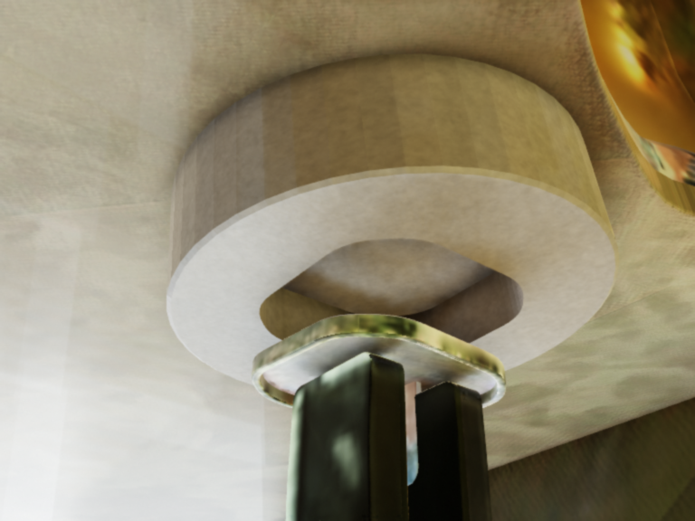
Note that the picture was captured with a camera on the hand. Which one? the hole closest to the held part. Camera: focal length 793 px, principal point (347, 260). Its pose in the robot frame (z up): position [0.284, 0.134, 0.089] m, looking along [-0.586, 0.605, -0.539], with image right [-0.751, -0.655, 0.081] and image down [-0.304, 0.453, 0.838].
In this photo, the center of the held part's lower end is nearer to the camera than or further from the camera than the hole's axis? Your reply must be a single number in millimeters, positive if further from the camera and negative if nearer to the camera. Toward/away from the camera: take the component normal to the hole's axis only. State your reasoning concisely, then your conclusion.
Leading end at (379, 369), hole at (393, 311)
Gap along the axis ≈ 8.9 mm
Pushed straight in, it lands at (374, 324)
Its miss has a component of 10.5 px further from the camera
Scale that way ≈ 2.68 px/mm
Offset = 10.5 / 2.68 = 3.9 mm
So: 3.9
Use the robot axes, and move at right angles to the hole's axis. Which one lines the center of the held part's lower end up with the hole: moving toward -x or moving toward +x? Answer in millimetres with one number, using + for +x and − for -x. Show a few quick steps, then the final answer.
Move to the right ≈ 3.6 mm, along [-0.69, -0.73, 0.00]
Move further from the camera ≈ -3.9 mm, along [-0.73, 0.69, 0.00]
x: 3.6 × -0.69 + -3.9 × -0.73 = 0.4 mm
So: 0.4
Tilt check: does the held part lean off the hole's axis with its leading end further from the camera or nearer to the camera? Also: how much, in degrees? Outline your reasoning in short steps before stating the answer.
If it were straight, the held part would be seen about 65° from end-on
It's seen about 67° from end-on
Its rear end leans 67 - 65 = 2° further from the camera, so its leading end points nearer to the camera
So: Nearer, 2 degrees
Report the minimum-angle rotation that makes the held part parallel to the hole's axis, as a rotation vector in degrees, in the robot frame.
[5, -3, 0]
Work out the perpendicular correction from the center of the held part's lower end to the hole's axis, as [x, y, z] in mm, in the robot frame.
[0.4, -5.3, 0.0]
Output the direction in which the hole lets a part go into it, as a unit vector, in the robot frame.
[0.00, 0.00, -1.00]
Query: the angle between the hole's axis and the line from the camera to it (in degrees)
61 degrees
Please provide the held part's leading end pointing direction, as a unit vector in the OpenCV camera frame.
[0.01, -0.85, 0.52]
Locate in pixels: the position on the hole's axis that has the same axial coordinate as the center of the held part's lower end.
(399, 357)
